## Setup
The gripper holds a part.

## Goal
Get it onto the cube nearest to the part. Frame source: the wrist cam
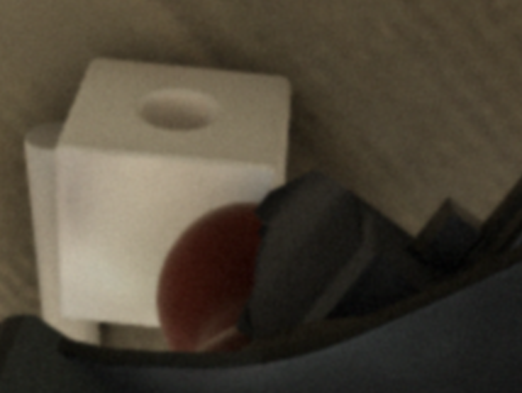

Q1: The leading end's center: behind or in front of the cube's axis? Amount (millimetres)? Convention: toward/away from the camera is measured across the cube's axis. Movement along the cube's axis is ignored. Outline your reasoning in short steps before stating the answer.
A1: Leading end at [246, 279], cube at [161, 249]
Gap along the axis ≈ 10.1 mm
Pushed straight on, it lands at [255, 239]
Its miss has a component of 32.9 px toward the viewer
Scale that way ≈ 5.96 px/mm
Offset = 32.9 / 5.96 = 5.5 mm
So: in front, 5.5 mm
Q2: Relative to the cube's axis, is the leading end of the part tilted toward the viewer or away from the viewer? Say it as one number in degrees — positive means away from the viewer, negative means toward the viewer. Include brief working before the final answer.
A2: Leading end at [246, 279]
10 mm back along its center line: [253, 308]
If it were straight, that would be at [237, 323]
The difference has a component of 15.9 px toward the viewer
At about 6.29 px/mm, that's 15.9 / 6.29 = 2.5 mm
Its tail end leans asin(2.5 / 10) = 14° that way, so its leading end points away from the viewer
So: 14
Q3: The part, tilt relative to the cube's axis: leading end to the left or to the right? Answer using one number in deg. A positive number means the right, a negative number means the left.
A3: -8
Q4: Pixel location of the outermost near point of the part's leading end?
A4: [264, 199]
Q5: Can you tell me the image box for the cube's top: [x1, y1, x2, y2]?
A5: [52, 148, 272, 342]
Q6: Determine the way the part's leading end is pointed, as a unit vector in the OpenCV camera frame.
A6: [-0.13, -0.41, 0.90]
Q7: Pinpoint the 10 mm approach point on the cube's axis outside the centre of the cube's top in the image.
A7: [149, 289]
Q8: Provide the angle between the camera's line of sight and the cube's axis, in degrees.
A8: 34 degrees
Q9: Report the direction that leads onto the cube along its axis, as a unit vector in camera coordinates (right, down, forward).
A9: [0.07, -0.59, 0.80]
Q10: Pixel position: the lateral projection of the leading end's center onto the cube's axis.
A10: [149, 289]
